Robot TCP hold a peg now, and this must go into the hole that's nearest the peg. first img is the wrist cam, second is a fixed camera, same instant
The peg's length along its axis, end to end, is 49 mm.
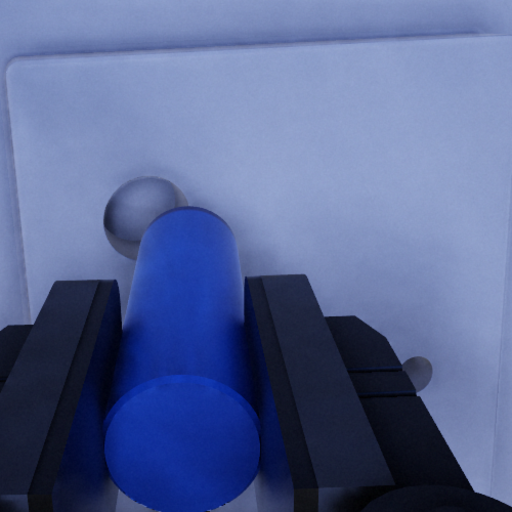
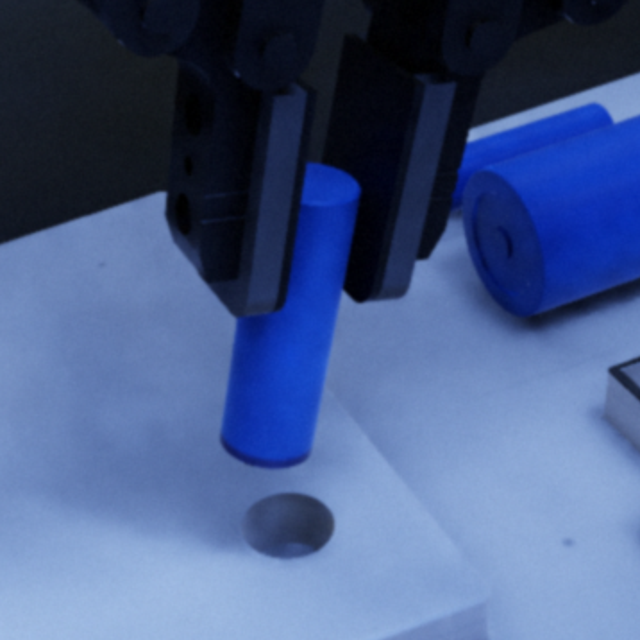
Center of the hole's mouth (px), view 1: [147, 219]
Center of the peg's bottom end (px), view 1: [188, 251]
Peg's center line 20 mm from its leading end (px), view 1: [187, 308]
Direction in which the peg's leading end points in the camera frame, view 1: [0.00, -0.29, 0.96]
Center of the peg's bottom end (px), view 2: [265, 444]
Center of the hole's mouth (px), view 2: [287, 524]
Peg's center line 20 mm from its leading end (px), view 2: [282, 344]
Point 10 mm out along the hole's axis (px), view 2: [284, 485]
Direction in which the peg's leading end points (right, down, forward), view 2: [-0.04, 0.83, 0.56]
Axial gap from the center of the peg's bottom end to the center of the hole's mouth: 21 mm
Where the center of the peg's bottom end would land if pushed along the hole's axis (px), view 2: [273, 530]
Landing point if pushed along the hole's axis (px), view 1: [162, 217]
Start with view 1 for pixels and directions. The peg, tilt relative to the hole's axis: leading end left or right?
Right
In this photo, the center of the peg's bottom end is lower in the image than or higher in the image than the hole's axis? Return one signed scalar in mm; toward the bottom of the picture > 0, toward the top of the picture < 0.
0
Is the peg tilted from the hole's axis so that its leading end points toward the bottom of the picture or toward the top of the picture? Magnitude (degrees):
4° up
